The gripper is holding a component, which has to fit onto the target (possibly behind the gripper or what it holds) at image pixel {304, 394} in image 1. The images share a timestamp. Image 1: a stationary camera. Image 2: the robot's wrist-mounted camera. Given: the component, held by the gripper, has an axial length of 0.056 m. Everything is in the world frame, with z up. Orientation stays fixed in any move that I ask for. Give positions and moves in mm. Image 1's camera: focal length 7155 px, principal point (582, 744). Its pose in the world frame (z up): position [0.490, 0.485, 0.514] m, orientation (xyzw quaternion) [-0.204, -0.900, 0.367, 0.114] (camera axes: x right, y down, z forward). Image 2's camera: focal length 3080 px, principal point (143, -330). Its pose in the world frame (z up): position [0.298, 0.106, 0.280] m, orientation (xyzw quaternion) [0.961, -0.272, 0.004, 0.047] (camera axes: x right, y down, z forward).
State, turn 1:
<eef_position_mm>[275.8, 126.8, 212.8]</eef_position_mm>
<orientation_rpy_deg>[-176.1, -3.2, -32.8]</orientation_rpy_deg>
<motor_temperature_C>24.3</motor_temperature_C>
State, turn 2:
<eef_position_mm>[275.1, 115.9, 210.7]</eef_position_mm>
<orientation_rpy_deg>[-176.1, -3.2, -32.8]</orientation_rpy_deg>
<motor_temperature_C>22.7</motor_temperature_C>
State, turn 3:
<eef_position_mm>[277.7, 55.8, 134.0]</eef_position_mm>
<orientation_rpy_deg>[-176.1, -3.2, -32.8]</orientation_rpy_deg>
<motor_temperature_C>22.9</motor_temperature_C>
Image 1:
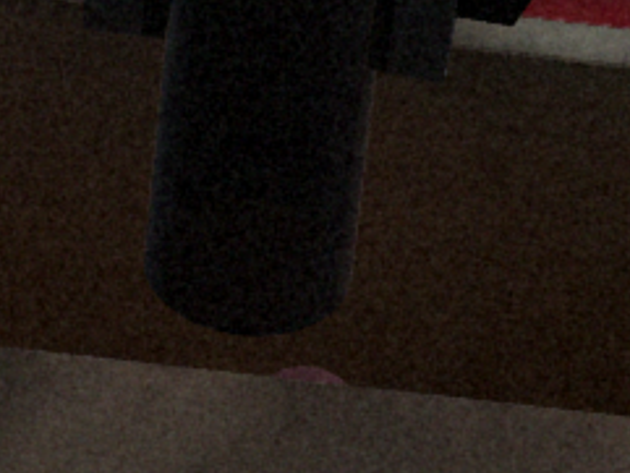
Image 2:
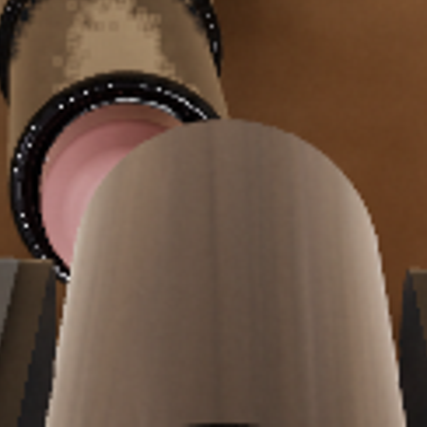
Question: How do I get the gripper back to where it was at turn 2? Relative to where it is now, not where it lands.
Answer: [-2.6, 60.1, 76.7]

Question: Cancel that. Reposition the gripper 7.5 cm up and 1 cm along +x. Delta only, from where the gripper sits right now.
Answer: [10.0, 0.0, 75.0]

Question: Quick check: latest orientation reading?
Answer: [-176.1, -3.2, -32.8]
